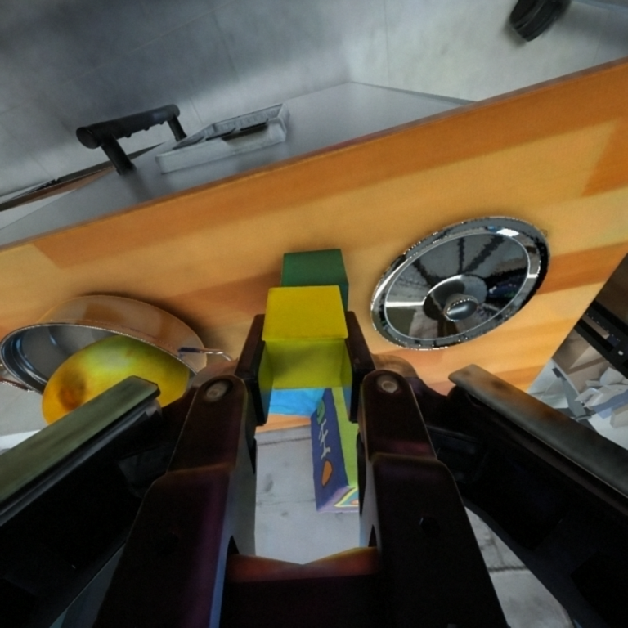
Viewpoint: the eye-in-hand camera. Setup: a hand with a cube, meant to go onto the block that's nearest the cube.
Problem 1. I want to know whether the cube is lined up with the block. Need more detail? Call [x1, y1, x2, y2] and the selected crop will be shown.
[240, 250, 430, 440]
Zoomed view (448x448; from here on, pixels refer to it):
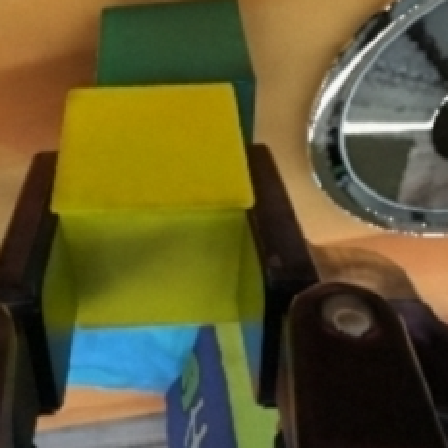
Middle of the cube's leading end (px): [153, 149]
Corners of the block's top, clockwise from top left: [91, 90], [258, 78], [252, 192], [113, 202]
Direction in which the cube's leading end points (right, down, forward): [-0.04, -0.68, 0.73]
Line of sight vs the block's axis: 44°
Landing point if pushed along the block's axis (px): [153, 144]
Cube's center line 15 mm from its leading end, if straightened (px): [155, 209]
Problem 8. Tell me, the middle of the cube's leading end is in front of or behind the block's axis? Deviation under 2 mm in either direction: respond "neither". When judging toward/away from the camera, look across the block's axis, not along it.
neither
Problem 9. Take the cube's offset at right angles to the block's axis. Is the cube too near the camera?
Yes
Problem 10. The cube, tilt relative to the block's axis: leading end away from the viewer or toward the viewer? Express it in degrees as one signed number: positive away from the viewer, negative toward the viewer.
1
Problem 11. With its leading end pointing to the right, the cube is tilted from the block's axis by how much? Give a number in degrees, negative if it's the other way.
0
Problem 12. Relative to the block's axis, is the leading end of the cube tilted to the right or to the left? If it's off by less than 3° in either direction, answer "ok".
ok
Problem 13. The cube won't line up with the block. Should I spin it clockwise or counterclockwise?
Spin it 3° counterclockwise.
